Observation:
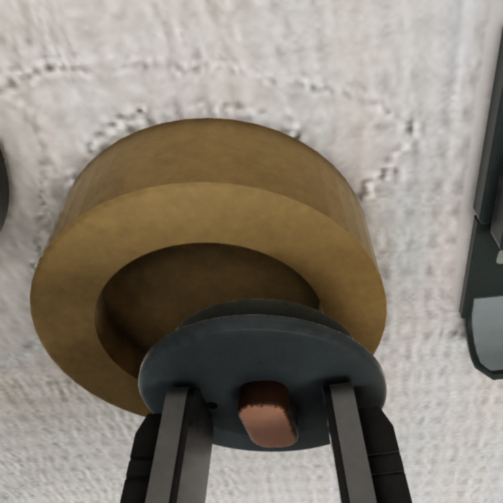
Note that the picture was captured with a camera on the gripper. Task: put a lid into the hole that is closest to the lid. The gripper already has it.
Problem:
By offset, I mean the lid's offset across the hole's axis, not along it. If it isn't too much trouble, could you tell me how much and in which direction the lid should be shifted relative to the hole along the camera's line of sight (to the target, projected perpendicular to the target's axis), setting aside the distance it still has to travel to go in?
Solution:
6.8 mm away from the camera
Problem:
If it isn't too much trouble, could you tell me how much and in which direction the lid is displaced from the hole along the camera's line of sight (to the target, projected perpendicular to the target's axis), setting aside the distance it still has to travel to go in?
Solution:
6.8 mm toward the camera
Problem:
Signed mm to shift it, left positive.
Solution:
14.6 mm
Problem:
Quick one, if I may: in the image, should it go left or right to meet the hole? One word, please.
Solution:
left
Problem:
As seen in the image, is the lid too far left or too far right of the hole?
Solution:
Too far right
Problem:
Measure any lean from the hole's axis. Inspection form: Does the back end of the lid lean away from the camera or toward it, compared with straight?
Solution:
The back end leans 7° away from the camera.
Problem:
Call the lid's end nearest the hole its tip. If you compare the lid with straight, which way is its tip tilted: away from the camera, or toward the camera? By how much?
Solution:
Toward the camera, 7 degrees
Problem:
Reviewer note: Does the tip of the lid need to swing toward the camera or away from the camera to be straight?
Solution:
The tip needs to swing 7° away from the camera.
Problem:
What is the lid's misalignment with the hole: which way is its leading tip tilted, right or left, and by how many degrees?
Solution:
Right, 3 degrees
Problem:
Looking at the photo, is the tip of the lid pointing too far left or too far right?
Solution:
It's pointing too far right.
